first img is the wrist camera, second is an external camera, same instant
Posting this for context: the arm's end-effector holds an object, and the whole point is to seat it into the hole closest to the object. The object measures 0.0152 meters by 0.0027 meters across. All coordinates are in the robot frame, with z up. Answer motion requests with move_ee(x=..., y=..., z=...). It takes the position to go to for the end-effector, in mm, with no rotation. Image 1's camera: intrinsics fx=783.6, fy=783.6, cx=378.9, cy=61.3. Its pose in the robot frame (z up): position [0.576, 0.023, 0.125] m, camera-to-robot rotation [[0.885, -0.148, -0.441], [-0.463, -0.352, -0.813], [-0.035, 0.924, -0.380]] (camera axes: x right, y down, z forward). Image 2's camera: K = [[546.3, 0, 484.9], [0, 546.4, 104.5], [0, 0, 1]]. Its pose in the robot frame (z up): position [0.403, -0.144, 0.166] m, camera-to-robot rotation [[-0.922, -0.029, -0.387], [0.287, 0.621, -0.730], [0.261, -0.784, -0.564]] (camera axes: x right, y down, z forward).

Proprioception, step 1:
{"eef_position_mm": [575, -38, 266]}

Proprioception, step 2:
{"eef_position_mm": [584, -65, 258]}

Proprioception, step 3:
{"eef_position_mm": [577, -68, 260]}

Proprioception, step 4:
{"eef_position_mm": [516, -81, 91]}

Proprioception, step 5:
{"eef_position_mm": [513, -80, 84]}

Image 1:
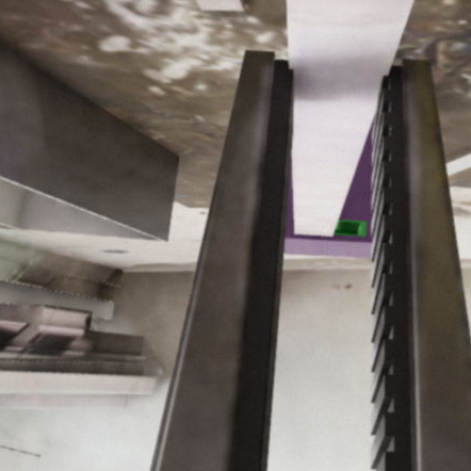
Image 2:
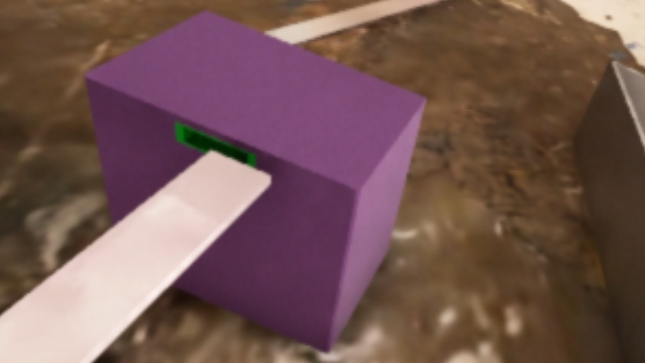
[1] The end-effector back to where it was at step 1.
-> move_ee(x=575, y=-38, z=266)
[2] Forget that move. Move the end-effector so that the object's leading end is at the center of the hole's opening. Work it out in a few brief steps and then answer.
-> Now at [513, -80, 84]
Move by [6, -10, -3]
x: 513 + 6 = 519
y: -80 - 10 = -90
z: 84 - 3 = 81
=> move_ee(x=519, y=-90, z=81)
